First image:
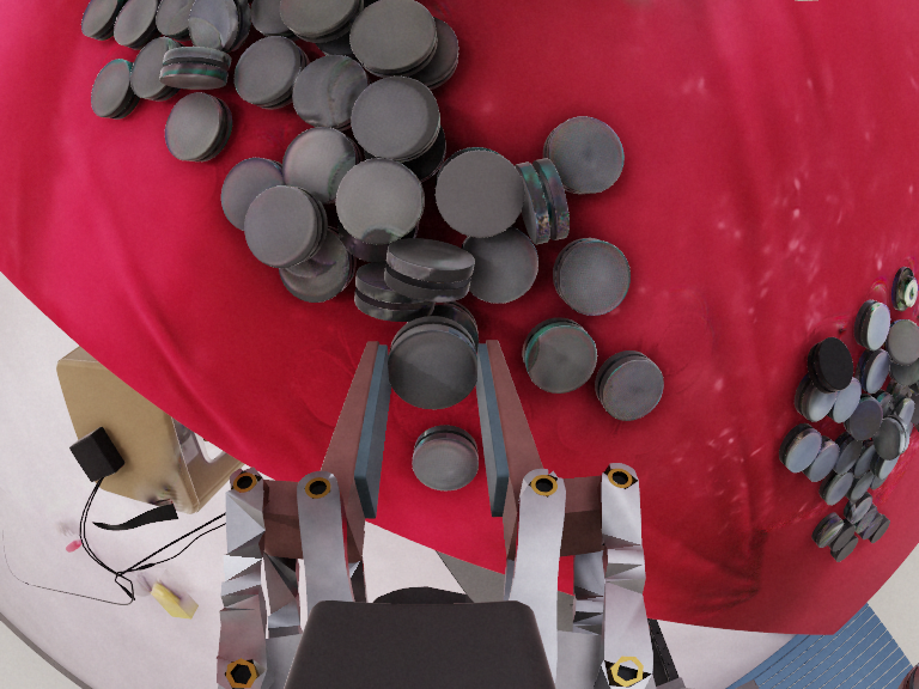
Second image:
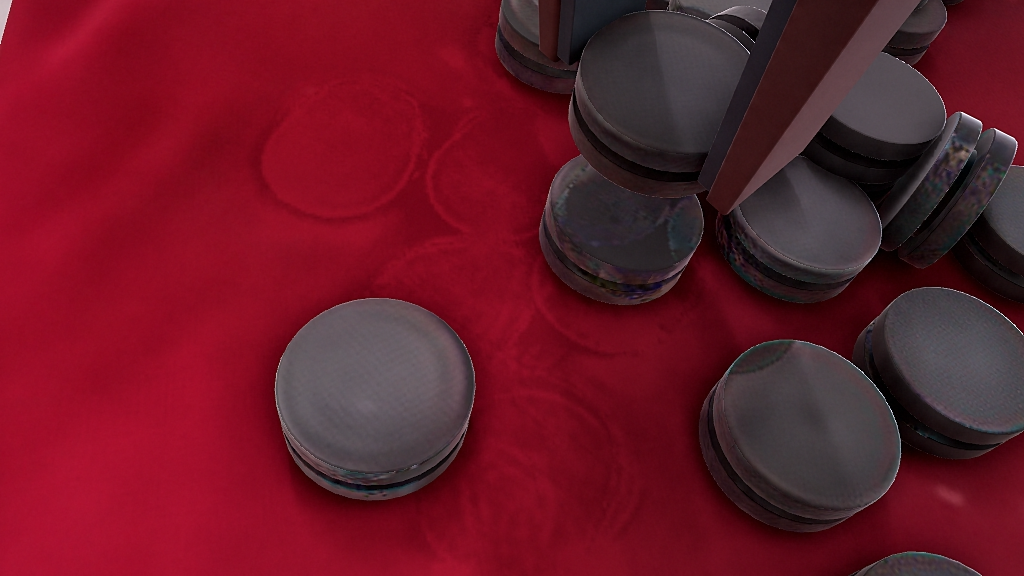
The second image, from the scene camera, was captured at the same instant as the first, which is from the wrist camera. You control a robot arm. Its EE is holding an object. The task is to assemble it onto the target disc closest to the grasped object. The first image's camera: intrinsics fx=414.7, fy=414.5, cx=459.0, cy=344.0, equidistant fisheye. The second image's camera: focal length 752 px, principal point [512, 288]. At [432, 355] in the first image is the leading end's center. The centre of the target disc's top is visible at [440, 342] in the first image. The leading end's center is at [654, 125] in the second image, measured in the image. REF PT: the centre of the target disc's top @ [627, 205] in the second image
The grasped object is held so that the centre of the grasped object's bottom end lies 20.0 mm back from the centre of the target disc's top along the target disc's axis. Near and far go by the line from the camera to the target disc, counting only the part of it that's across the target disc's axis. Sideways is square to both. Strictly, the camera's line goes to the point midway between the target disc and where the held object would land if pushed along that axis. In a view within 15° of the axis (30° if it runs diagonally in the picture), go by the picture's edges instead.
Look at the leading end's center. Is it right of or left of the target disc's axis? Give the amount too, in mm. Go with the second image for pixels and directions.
Left, 1.1 mm

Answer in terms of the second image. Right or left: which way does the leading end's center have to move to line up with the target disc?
Right

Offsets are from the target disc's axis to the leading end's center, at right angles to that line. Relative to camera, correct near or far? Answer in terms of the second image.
Near

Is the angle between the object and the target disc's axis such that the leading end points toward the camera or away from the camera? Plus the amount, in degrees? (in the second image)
Away, 8 deg
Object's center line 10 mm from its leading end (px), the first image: [433, 368]
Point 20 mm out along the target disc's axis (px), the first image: [438, 359]
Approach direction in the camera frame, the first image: [0.00, -0.33, 0.94]
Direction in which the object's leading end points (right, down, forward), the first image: [-0.06, -0.44, 0.90]
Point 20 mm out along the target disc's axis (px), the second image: [656, 136]
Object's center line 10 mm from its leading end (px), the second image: [669, 89]
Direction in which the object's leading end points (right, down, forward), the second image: [-0.09, 0.46, 0.88]
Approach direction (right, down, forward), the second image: [-0.15, 0.56, 0.82]
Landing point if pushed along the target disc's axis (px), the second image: [625, 196]
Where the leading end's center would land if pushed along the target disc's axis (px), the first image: [435, 338]

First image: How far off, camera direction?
1.3 mm too close to the camera.

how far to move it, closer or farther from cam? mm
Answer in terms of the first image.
farther, 1.3 mm

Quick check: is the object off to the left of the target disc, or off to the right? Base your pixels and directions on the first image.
It's off to the left.

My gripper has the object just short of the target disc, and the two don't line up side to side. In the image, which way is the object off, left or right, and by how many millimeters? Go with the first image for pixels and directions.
Left, 2.3 mm
